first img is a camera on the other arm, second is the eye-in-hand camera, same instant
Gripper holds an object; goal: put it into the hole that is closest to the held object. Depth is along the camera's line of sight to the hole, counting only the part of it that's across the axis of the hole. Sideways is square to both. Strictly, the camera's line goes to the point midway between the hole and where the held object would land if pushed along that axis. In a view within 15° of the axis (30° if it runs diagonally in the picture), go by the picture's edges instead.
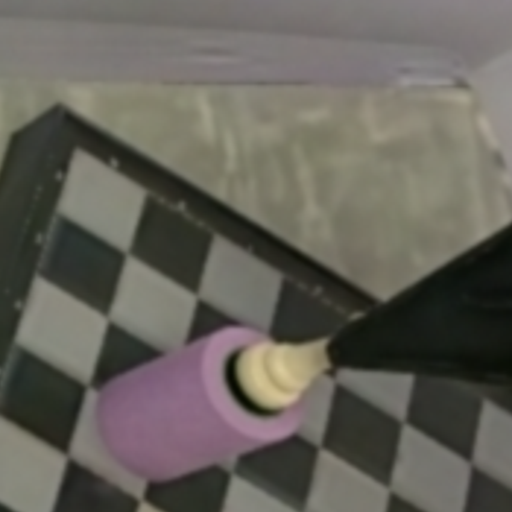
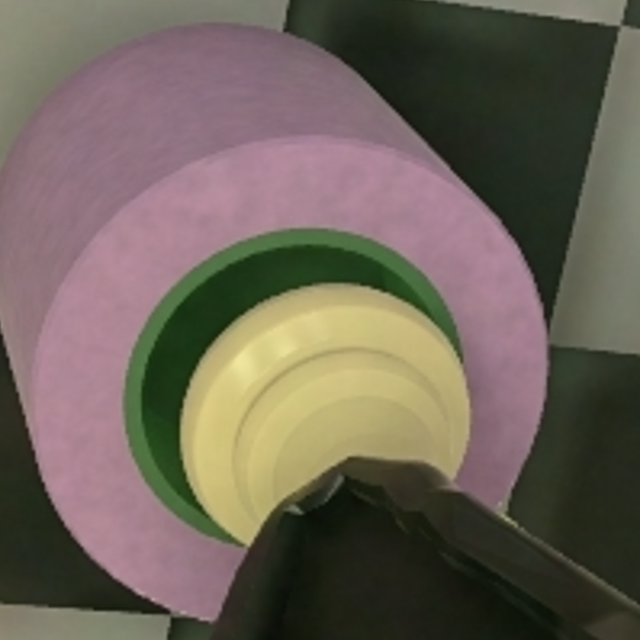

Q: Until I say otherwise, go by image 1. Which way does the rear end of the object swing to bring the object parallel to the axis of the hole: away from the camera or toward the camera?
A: toward

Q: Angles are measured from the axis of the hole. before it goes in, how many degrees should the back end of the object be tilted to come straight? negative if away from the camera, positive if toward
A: +2.9°

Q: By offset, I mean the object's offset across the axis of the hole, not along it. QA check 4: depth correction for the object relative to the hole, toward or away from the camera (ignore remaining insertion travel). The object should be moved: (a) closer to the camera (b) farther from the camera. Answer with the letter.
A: a
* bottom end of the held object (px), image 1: [262, 378]
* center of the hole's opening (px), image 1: [255, 382]
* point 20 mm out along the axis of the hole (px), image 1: [316, 357]
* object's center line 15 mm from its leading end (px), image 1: [309, 359]
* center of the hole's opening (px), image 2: [295, 393]
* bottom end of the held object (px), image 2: [319, 413]
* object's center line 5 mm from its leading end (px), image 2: [334, 439]
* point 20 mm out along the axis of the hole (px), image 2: [352, 492]
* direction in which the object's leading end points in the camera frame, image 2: [-0.22, -0.36, 0.91]
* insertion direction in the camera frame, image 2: [-0.19, -0.32, 0.93]
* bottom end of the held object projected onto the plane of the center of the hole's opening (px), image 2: [316, 408]
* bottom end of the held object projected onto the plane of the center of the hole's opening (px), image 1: [258, 380]

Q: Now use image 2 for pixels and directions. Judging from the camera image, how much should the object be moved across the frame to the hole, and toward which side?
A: 0.9 mm toward the left
